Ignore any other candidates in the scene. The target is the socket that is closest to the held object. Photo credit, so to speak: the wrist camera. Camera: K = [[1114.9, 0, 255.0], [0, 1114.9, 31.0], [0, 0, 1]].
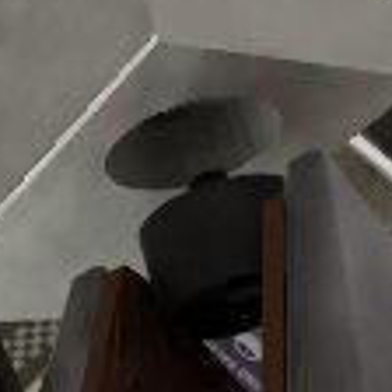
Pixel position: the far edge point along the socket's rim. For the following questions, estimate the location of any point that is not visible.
x=205, y=182
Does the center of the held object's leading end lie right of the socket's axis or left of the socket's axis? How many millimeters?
0 mm
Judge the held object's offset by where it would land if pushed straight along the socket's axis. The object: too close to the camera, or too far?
Too far
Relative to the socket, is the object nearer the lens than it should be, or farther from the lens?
Farther
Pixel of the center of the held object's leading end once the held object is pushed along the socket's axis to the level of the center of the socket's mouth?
x=201, y=156
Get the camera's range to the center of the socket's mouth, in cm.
10.8 cm
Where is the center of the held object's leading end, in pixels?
x=208, y=180
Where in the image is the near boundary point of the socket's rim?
x=181, y=104
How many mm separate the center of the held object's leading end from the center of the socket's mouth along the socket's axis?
3 mm
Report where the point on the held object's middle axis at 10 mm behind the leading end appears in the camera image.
x=237, y=273
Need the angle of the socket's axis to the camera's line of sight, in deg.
63.9
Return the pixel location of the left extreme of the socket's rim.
x=106, y=173
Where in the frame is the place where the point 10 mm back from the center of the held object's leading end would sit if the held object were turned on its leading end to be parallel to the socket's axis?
x=237, y=274
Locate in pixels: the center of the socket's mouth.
x=194, y=146
